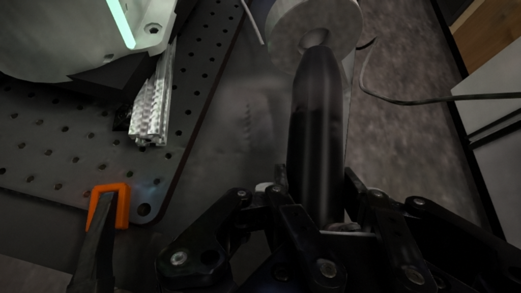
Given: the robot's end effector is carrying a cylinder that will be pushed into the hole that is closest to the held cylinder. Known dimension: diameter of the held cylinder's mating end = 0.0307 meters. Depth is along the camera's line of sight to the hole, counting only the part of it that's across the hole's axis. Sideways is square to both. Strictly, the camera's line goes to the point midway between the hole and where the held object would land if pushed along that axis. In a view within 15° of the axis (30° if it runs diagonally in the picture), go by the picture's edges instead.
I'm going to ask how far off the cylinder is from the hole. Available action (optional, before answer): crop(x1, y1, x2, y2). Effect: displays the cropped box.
crop(190, 0, 460, 270)
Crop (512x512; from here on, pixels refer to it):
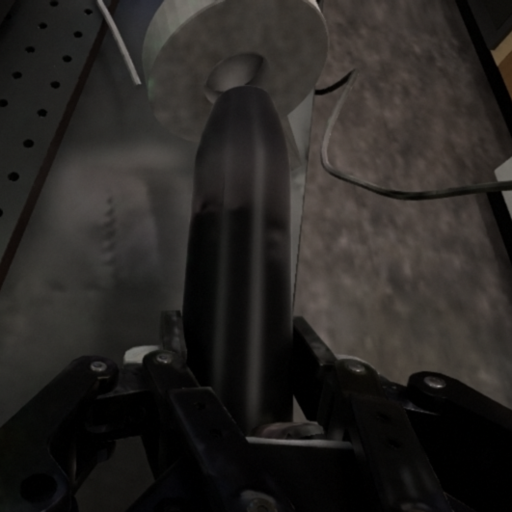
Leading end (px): (242, 103)
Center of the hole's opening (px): (236, 81)
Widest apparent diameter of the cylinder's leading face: 59 px
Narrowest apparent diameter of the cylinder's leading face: 39 px
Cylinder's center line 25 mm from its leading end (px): (241, 152)
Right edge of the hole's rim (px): (269, 66)
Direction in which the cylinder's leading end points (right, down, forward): [0.11, -0.94, 0.31]
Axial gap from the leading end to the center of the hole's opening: 24 mm
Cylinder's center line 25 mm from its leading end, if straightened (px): (256, 148)
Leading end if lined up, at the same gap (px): (248, 118)
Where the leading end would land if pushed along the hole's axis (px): (230, 65)
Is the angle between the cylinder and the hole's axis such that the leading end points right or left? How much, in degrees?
15° right
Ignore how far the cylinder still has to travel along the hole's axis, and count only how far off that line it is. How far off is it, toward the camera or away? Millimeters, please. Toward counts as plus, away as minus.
+10 mm
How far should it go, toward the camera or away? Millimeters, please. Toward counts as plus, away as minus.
-10 mm
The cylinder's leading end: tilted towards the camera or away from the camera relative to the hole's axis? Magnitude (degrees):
1° towards
